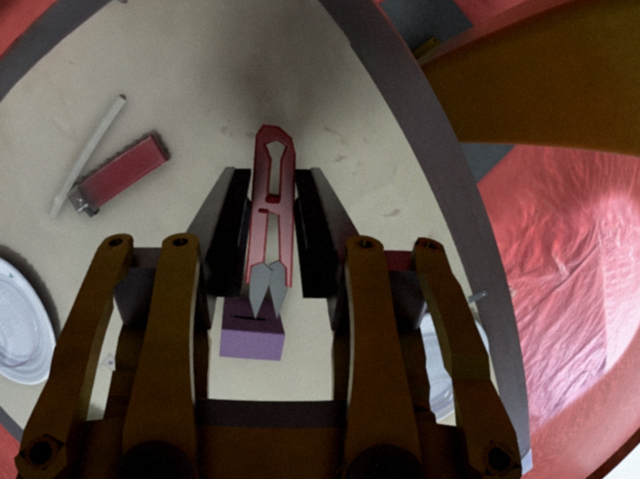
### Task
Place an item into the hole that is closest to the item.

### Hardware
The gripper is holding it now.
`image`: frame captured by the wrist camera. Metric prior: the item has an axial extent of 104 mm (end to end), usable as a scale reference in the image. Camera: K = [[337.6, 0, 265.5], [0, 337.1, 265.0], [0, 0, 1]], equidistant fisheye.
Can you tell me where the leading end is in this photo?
x=266, y=319
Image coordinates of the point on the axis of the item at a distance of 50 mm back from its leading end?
x=271, y=236
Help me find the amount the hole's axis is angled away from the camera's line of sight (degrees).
62°
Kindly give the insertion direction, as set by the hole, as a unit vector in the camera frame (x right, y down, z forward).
[-0.13, 0.94, 0.32]
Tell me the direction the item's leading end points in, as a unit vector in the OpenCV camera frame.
[-0.05, 0.89, 0.46]
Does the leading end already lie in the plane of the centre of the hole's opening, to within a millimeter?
no
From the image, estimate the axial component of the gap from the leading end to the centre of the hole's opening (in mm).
12.5 mm
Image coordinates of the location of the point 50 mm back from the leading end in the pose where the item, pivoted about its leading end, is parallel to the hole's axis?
x=278, y=232
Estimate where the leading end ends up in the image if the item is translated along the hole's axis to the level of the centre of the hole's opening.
x=263, y=337
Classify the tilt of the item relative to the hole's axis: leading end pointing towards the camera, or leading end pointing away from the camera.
away
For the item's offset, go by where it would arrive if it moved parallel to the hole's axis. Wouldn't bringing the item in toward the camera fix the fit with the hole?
No
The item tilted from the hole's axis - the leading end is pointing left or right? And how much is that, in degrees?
right, 4°
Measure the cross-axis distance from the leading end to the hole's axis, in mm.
23.6 mm
